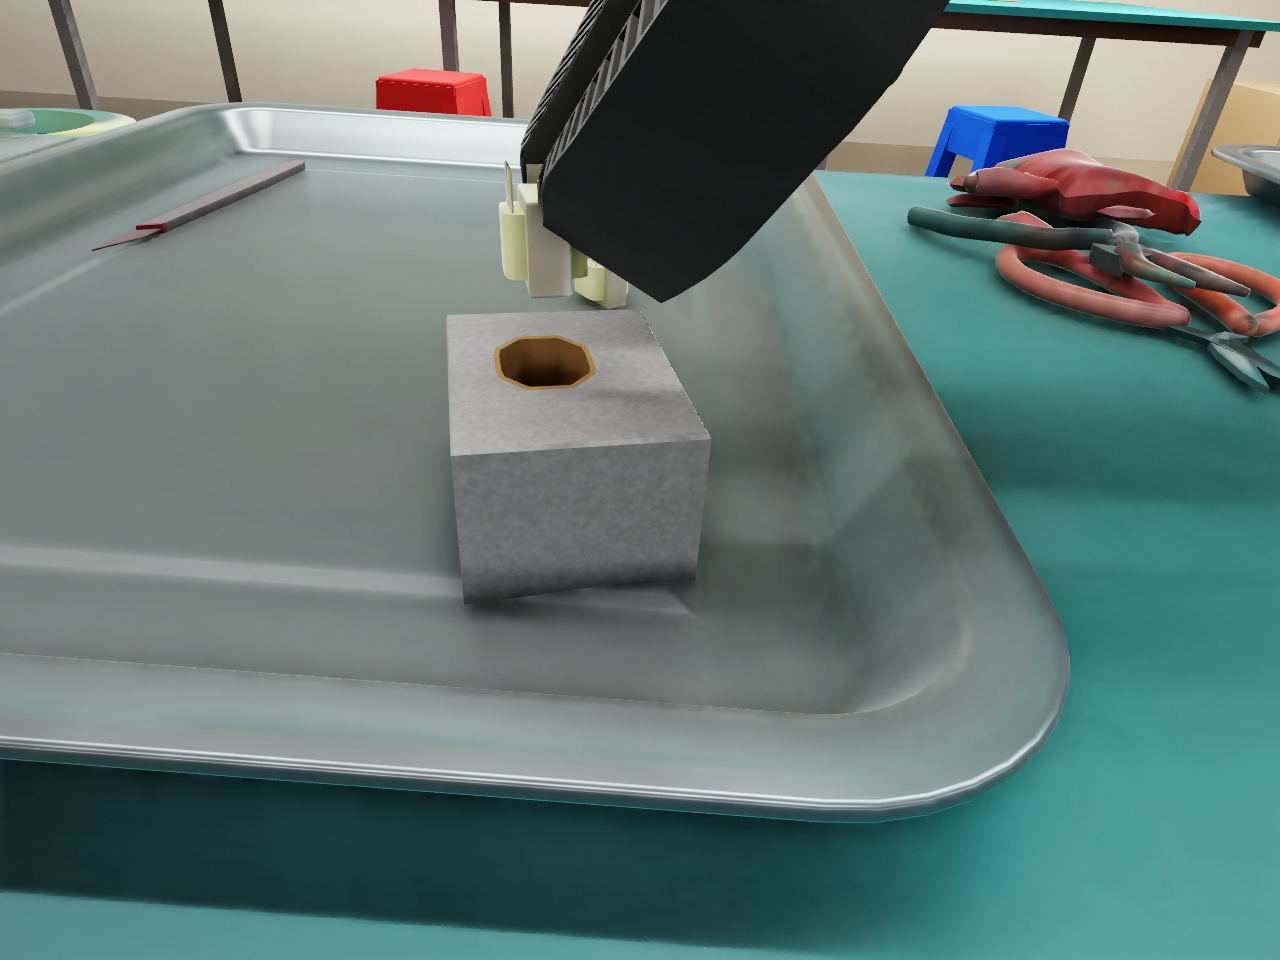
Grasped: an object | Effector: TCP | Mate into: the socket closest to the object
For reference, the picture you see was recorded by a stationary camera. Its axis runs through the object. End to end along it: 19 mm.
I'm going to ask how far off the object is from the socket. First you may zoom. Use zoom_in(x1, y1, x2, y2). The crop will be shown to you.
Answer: zoom_in(310, 40, 700, 430)
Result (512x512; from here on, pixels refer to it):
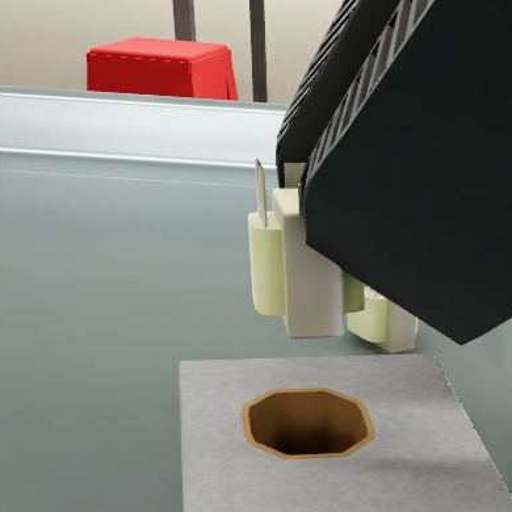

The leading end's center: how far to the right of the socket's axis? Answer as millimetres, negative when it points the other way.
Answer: 0.4

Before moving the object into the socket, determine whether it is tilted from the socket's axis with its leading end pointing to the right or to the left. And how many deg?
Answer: 1° right

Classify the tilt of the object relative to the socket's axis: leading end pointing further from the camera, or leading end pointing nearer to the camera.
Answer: Nearer

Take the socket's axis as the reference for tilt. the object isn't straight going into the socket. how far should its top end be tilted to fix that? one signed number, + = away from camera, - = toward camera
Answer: -5°

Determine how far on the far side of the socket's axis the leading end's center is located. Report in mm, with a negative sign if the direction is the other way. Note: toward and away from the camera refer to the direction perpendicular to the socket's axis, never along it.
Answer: -1.5

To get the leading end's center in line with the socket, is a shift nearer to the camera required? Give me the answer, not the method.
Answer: No

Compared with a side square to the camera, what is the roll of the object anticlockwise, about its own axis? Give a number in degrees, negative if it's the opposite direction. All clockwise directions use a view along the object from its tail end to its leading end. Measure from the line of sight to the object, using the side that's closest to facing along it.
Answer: 6

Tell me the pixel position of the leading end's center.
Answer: x=308, y=320

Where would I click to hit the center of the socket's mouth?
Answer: x=307, y=421

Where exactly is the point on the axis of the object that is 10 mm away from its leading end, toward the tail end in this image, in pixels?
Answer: x=305, y=238

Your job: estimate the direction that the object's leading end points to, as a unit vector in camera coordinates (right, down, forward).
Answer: [-0.02, 0.88, 0.48]

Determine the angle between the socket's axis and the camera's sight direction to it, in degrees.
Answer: 65

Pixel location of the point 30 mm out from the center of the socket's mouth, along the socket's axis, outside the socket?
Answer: x=303, y=191

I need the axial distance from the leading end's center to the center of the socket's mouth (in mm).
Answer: 14.6

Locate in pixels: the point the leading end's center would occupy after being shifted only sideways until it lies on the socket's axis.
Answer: x=305, y=316

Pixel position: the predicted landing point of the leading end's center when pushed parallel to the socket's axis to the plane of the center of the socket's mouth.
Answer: x=310, y=426
